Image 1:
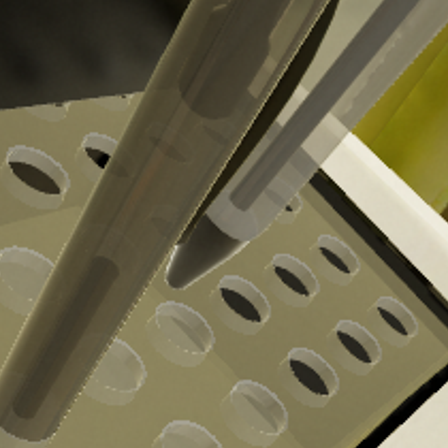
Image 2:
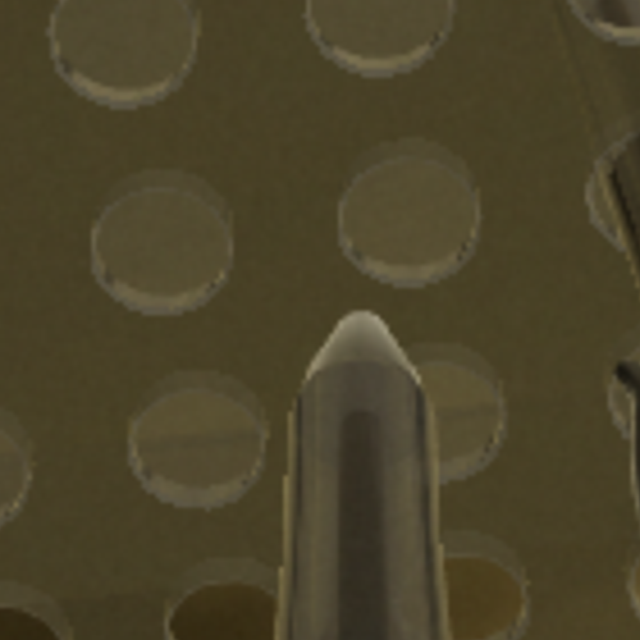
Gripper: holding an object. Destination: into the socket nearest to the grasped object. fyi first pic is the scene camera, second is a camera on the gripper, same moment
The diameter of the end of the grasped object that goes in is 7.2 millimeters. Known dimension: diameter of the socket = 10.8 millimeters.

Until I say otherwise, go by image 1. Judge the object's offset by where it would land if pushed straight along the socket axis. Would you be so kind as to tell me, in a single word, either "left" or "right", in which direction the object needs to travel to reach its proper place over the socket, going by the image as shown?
left

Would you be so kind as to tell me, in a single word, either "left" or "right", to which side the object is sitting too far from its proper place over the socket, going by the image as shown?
right

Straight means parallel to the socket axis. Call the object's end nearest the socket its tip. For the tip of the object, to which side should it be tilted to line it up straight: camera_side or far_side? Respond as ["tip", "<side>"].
["tip", "camera_side"]

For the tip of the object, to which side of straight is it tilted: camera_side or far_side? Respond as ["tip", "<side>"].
["tip", "far_side"]

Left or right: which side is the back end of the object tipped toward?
Right

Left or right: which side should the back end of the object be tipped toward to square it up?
Left

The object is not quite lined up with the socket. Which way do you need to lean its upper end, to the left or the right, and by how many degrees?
To the left, 5°

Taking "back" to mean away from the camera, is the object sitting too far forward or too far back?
too far back

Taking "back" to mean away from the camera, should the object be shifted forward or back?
forward
